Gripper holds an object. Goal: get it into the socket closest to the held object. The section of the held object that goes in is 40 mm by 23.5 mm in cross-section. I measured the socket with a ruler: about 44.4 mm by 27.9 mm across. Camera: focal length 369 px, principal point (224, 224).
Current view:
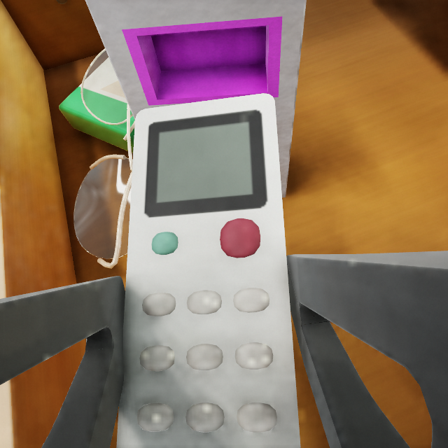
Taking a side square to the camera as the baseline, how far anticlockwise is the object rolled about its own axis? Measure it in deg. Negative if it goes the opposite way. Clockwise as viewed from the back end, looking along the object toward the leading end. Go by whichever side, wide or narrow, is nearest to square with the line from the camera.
11
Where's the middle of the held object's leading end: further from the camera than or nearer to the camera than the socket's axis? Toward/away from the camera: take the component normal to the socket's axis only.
nearer
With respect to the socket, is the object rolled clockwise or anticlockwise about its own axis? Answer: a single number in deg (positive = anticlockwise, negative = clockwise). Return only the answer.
5
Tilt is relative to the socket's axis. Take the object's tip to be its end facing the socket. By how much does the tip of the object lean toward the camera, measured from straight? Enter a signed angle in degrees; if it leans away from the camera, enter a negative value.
9°
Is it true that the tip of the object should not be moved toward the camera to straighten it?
Yes
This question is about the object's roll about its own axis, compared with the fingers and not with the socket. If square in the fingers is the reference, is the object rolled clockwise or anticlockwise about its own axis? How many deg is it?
anticlockwise, 6 degrees
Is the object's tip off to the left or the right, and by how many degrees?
The left, 2°
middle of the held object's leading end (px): (211, 124)
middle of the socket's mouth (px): (207, 66)
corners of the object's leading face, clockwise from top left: (137, 109), (272, 92), (275, 137), (163, 150)
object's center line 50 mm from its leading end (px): (213, 284)
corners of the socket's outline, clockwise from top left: (136, 35), (268, 25), (267, 92), (157, 99)
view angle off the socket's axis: 38 degrees
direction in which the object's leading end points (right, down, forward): [-0.02, -0.95, 0.33]
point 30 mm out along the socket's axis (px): (204, 128)
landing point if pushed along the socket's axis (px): (213, 55)
